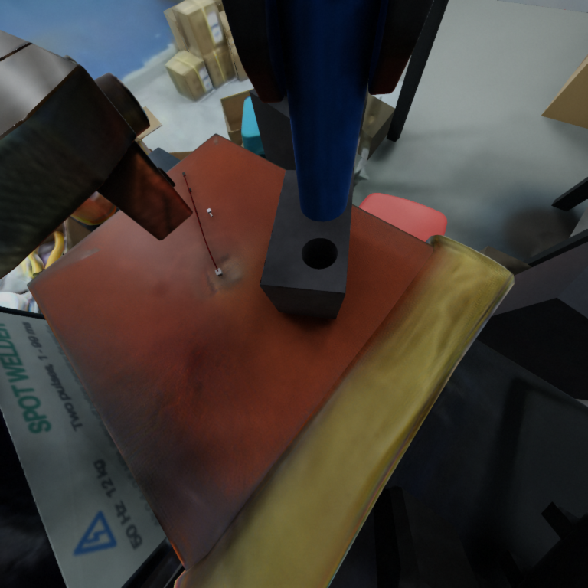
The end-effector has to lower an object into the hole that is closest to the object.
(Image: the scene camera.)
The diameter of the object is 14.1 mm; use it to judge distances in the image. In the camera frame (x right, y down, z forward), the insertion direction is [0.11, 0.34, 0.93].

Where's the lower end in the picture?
[323, 204]

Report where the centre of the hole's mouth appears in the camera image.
[319, 253]

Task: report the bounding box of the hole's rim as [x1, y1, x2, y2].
[301, 237, 337, 269]

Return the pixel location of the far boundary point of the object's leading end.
[323, 187]

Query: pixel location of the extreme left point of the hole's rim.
[301, 253]

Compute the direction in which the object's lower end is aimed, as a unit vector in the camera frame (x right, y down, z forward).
[0.12, 0.34, 0.93]

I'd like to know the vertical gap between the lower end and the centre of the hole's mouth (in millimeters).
23.3 mm

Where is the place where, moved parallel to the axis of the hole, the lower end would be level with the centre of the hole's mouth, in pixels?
[321, 247]

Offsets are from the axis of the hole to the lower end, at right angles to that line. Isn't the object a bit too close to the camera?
No

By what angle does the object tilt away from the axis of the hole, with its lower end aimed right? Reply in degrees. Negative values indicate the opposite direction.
0

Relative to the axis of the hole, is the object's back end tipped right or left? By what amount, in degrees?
0 degrees
